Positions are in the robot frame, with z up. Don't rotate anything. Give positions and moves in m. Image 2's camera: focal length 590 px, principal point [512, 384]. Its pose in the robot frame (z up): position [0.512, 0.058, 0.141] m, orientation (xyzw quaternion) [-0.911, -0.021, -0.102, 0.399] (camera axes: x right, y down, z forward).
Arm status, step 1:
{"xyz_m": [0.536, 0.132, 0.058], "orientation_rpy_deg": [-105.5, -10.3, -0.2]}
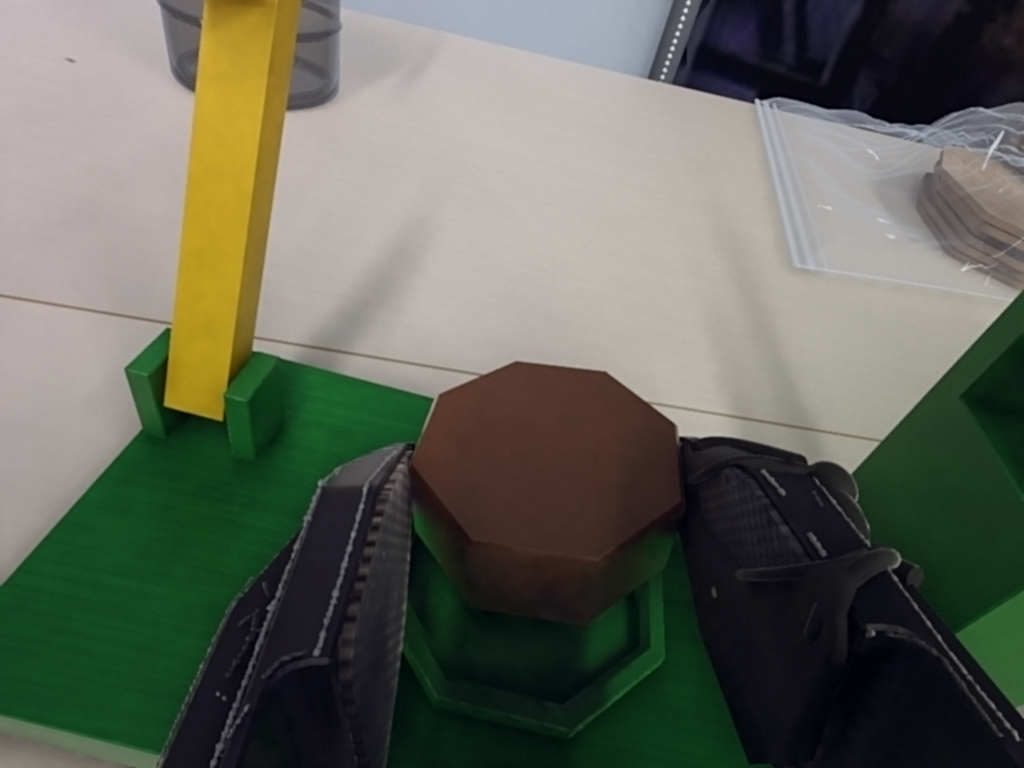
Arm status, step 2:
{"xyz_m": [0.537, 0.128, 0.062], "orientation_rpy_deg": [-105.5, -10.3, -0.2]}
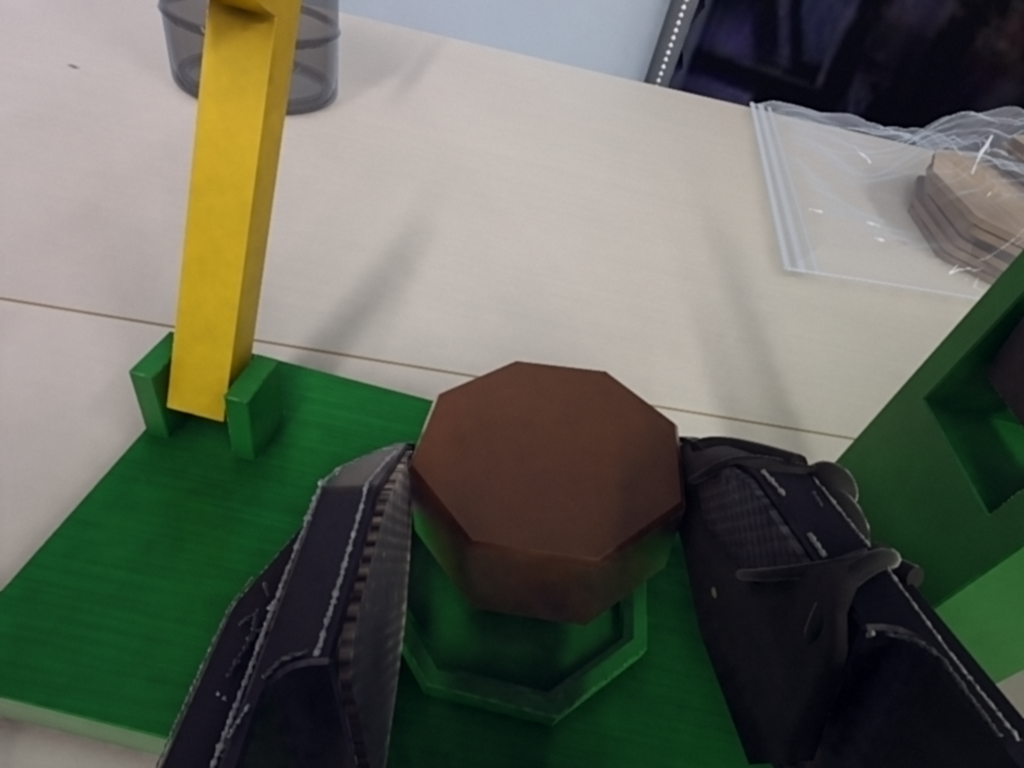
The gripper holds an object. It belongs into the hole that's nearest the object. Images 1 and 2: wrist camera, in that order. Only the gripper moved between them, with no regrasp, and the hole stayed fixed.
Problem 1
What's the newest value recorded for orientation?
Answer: [-105.5, -10.3, -0.2]

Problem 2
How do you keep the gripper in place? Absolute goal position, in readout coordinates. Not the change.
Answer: [0.537, 0.128, 0.062]
